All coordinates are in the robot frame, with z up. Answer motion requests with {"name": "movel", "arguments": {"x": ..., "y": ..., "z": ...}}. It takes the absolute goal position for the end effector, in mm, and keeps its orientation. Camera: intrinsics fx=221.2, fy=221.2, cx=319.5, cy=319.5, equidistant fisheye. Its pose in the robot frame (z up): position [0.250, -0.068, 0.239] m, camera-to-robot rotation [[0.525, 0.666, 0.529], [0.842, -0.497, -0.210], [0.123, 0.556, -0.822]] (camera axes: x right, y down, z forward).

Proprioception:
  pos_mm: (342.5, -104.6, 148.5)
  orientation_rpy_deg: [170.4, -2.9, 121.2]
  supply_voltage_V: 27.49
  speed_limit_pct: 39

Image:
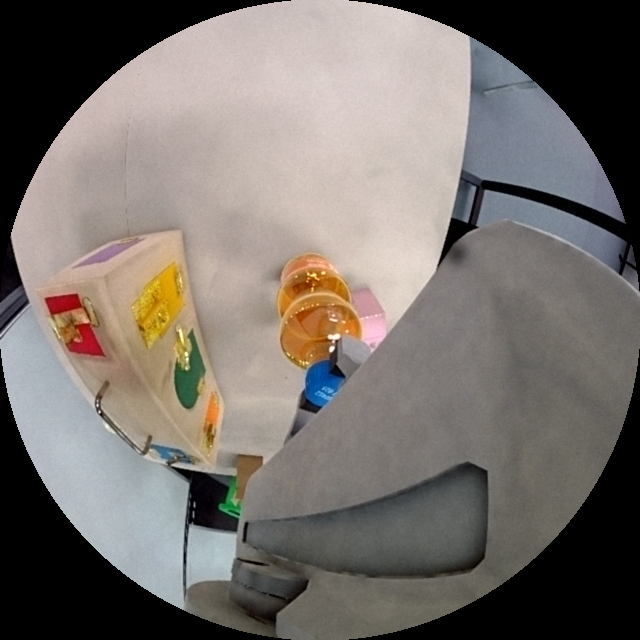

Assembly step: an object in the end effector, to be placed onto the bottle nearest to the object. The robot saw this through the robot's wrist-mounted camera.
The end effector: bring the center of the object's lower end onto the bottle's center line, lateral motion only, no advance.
{"name": "movel", "arguments": {"x": 342.2, "y": -104.8, "z": 148.5}}
